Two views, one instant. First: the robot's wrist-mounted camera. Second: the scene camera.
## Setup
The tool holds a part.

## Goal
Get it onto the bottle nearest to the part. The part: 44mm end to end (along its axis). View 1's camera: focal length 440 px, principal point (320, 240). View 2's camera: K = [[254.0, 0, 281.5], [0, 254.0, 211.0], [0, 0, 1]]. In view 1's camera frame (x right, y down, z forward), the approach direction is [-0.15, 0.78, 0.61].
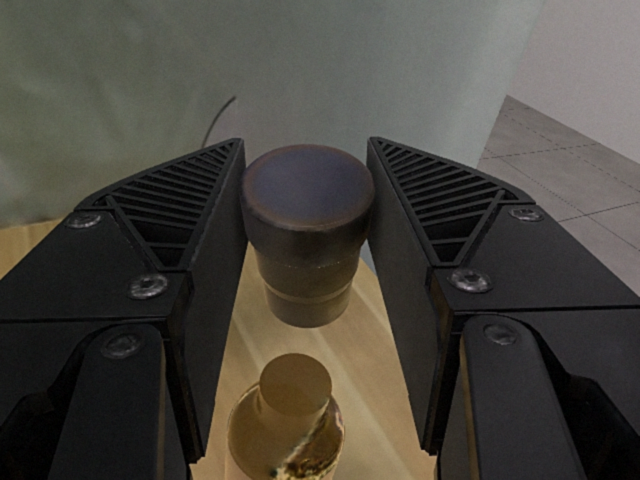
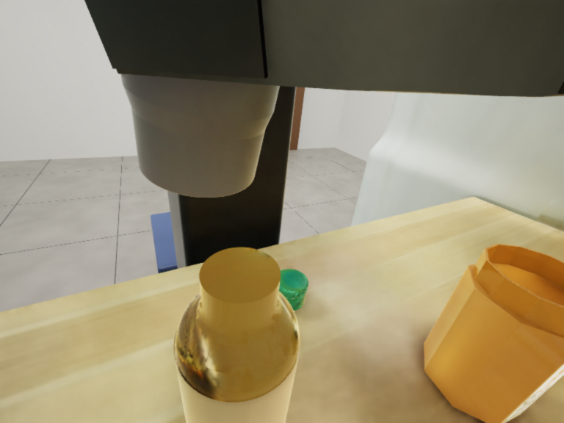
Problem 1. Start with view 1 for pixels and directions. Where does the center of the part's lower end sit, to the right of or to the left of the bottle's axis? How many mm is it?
left, 1.9 mm
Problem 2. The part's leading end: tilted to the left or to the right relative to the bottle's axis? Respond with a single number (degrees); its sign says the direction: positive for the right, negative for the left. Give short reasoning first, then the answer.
Leading end at (307, 292)
30 mm back along its center line: (306, 224)
If it were straight, that would be at (322, 214)
The difference has a component of 13.6 px to the left
At about 3.73 px/mm, that's 13.6 / 3.73 = 3.6 mm
Its rear end leans asin(3.6 / 30) = 7° that way, so its leading end points to the right
So: 7
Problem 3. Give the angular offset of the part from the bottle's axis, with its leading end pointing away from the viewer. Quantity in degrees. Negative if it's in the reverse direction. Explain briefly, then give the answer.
Leading end at (307, 292)
30 mm back along its center line: (306, 224)
If it were straight, that would be at (322, 214)
The difference has a component of 10.9 px toward the viewer
At about 2.14 px/mm, that's 10.9 / 2.14 = 5.1 mm
Its rear end leans asin(5.1 / 30) = 10° that way, so its leading end points away from the viewer
So: 10
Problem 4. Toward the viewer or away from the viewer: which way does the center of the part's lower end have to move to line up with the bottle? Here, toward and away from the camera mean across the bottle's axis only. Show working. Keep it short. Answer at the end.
View 1: leading end at (307, 292), bottle at (295, 382)
View 2: leading end at (201, 166), bottle at (240, 271)
Let g be the gap along the axis, d the offset away from view 1's camera, and s the offset to the right in view 1
s ≈ -1.9 mm
In view 1 it looks 27.1 mm out along the axis: 0.56 g + 0.83 d + 0.01 s = 27.1
In view 2 it looks -10.2 mm across the axis (right is positive): -0.97 d + 0.24 s = -10.2
Solving: g = 33.5 mm, d = 10.0 mm
So: toward
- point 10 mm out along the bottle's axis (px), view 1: (299, 365)
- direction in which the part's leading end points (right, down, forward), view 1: [-0.01, 0.68, 0.73]
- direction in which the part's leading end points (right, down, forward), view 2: [-0.25, 0.78, 0.58]
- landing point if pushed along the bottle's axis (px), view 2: (207, 270)
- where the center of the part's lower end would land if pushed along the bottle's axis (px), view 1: (295, 357)
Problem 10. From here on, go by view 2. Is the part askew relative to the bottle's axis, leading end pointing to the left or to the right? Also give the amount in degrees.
left, 7°
